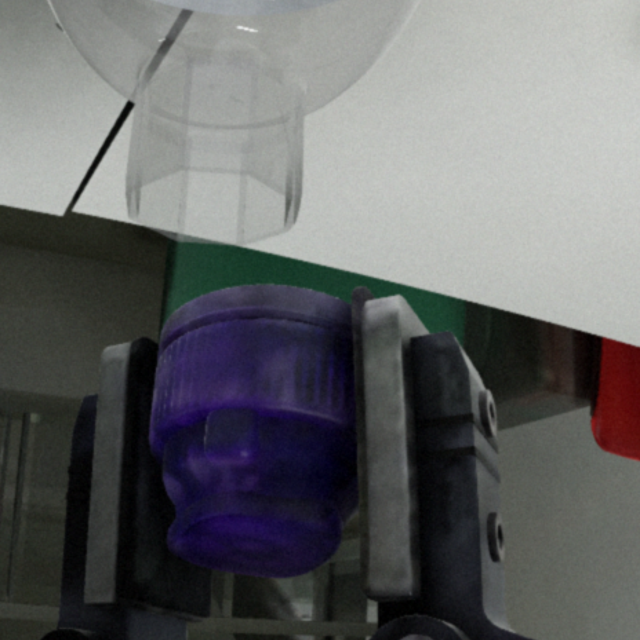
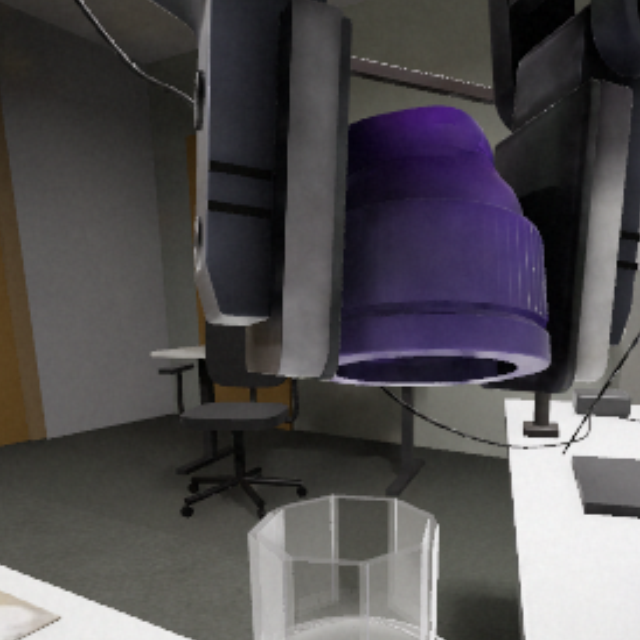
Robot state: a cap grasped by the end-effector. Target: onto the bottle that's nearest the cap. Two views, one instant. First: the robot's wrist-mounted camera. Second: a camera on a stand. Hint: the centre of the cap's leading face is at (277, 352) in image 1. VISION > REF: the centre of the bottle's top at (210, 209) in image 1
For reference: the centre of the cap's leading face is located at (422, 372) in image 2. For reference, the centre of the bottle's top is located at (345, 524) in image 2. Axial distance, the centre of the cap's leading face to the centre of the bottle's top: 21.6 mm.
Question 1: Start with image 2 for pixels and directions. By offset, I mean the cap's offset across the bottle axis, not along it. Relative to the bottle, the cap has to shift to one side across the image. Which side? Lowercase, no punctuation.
left
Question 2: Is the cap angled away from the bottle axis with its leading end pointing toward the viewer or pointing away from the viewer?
Toward
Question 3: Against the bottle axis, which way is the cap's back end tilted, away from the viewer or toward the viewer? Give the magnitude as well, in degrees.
Away, 15°
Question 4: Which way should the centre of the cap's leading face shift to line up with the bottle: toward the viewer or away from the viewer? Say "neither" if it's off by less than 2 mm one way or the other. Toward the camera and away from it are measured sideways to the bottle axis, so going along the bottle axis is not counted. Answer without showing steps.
neither
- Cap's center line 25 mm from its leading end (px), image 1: (262, 523)
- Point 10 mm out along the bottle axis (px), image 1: (206, 272)
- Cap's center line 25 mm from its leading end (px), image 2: (420, 185)
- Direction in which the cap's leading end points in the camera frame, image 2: [0.01, 1.00, -0.03]
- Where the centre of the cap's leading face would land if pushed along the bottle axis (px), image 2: (419, 525)
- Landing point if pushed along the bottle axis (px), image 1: (282, 211)
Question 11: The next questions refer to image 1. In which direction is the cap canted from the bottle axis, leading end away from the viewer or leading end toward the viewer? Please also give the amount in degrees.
Away, 15°
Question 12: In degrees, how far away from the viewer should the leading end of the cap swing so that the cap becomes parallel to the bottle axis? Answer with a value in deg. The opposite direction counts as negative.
-15
